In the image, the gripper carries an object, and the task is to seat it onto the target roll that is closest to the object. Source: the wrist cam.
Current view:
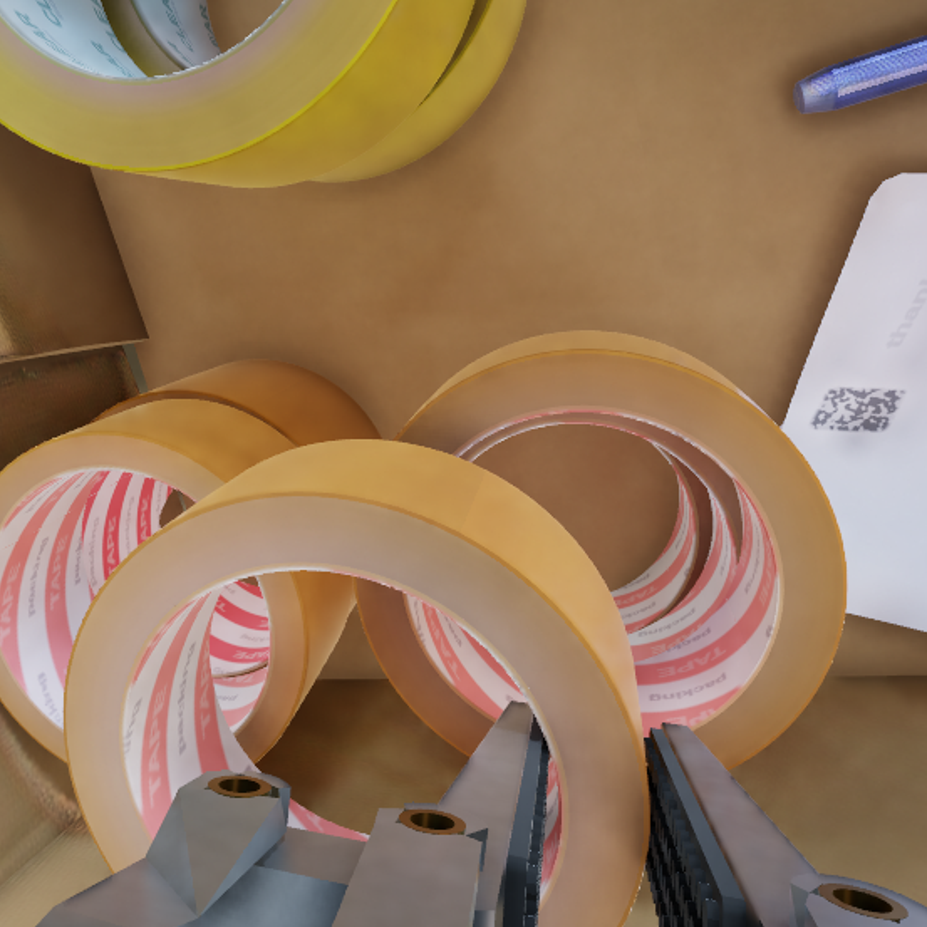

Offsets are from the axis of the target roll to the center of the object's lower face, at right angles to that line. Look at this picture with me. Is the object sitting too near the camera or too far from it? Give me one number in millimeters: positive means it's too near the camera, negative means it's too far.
-24 mm
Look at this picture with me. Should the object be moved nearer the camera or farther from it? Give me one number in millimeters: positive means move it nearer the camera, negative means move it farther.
+24 mm
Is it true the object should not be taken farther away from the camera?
Yes
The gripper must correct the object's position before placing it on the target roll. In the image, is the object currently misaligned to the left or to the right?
To the left
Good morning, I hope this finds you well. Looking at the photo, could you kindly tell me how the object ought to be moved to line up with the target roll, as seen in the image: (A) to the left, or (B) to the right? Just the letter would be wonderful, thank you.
B
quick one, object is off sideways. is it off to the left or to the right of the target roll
to the left
